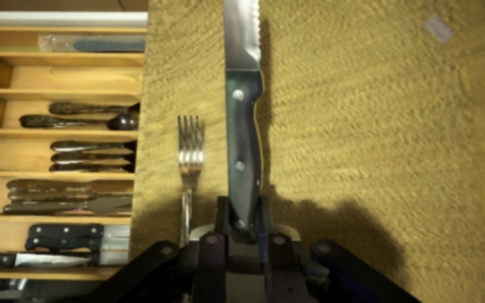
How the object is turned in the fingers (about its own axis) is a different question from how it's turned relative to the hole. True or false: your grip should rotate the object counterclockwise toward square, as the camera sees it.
True
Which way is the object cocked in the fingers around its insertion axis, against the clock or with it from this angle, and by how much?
With the clock, 11.3°
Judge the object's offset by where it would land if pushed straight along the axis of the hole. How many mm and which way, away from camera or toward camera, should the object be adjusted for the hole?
6.8 mm toward the camera.
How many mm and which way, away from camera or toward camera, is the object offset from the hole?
6.8 mm away from the camera.
